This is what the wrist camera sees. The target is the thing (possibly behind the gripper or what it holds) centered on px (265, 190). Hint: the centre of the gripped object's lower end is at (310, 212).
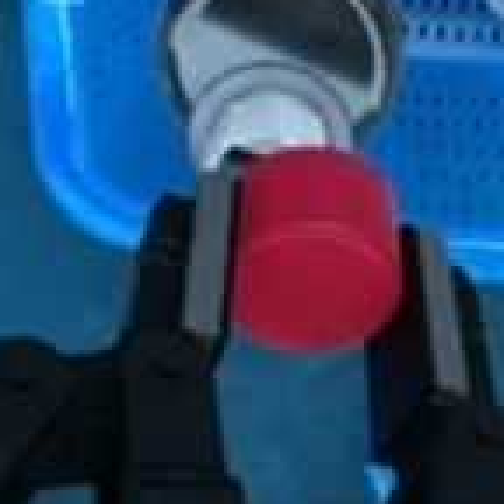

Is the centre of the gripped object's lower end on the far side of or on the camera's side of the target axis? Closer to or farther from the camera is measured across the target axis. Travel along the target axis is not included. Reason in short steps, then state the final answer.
Leading end at (310, 212), target at (265, 190)
Gap along the axis ≈ 9.8 mm
Pushed straight on, it lands at (310, 188)
Its miss has a component of 5.4 px towards the camera
Scale that way ≈ 4.87 px/mm
Offset = 5.4 / 4.87 = 1.1 mm
Answer: Camera's side
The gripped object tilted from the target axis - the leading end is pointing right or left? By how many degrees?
2 degrees left
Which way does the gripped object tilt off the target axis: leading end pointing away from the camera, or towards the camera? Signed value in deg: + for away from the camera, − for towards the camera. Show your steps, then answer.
If it were straight, the gripped object would be seen about 27° from end-on
It's seen about 42° from end-on
Its back end leans 42 - 27 = 15° away from the camera, so its leading end points towards the camera
Answer: -15
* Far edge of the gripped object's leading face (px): (304, 272)
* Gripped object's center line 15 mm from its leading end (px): (310, 273)
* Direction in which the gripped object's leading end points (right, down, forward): [0.00, -0.70, 0.71]
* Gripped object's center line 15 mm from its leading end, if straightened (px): (309, 254)
